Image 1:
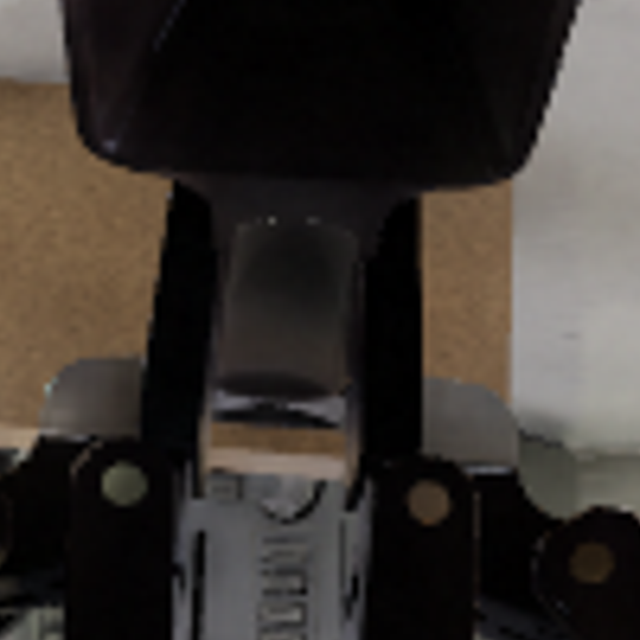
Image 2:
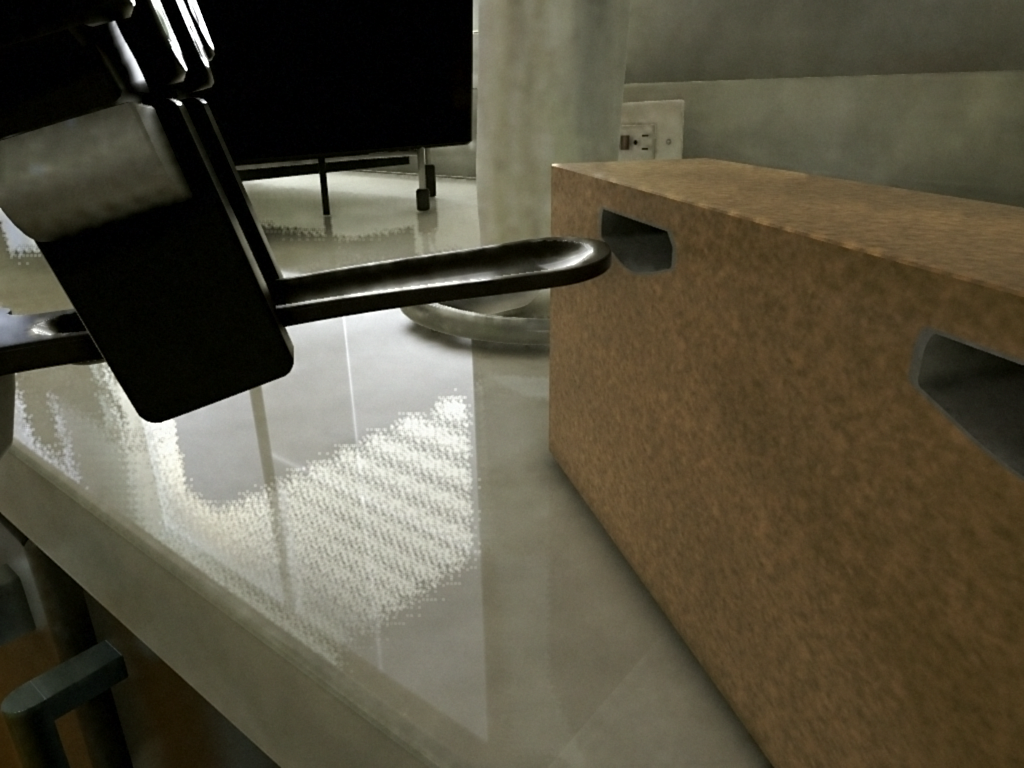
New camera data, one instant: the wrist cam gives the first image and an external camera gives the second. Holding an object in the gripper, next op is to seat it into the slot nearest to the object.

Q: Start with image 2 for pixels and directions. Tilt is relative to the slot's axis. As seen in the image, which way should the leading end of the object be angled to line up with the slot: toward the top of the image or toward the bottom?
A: bottom
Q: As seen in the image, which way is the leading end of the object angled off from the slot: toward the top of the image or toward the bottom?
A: top
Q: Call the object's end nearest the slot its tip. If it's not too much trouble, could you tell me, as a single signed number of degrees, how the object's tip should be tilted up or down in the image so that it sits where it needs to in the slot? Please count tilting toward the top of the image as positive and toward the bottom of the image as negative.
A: -7°
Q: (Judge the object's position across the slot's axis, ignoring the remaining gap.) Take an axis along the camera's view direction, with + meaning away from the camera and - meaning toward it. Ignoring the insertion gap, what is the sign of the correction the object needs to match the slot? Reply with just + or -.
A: +
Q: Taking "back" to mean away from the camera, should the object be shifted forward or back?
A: back
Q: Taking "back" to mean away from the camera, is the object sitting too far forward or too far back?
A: too far forward
